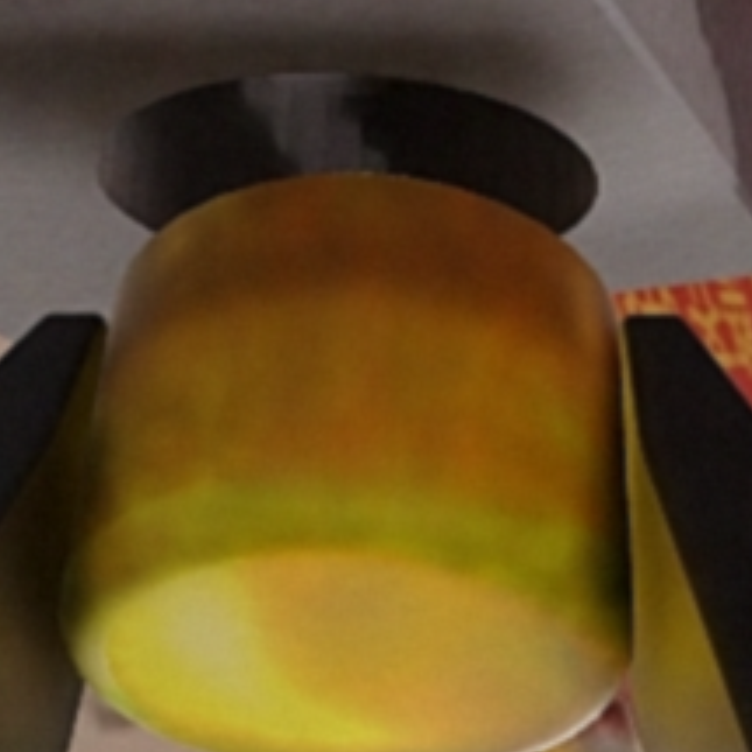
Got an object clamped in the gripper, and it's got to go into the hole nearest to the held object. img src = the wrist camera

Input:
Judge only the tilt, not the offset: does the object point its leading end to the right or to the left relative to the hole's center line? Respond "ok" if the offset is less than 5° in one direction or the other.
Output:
ok
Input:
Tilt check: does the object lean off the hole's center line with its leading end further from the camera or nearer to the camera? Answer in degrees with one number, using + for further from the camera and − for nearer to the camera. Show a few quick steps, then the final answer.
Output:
If it were straight, the object would be seen about 71° from end-on
It's seen about 51° from end-on
Its rear end leans 71 - 51 = 20° nearer to the camera, so its leading end points further from the camera
Answer: 20
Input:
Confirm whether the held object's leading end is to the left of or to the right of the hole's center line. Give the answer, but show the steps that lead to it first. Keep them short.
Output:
Leading end at x=366, y=326, hole at x=345, y=187
Gap along the axis ≈ 10.2 mm
Pushed straight in, it lands at x=372, y=187
Its miss has a component of 27.1 px to the right
Scale that way ≈ 14.39 px/mm
Offset = 27.1 / 14.39 = 1.9 mm
Answer: Right
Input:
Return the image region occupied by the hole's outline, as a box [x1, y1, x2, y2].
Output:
[95, 72, 597, 275]
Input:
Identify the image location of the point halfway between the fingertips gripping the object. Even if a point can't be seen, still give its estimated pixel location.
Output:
x=383, y=345
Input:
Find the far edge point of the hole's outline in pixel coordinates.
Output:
x=343, y=274
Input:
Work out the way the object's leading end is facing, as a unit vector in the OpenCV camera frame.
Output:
[0.06, -0.78, 0.62]
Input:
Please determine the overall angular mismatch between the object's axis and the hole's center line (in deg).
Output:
20°
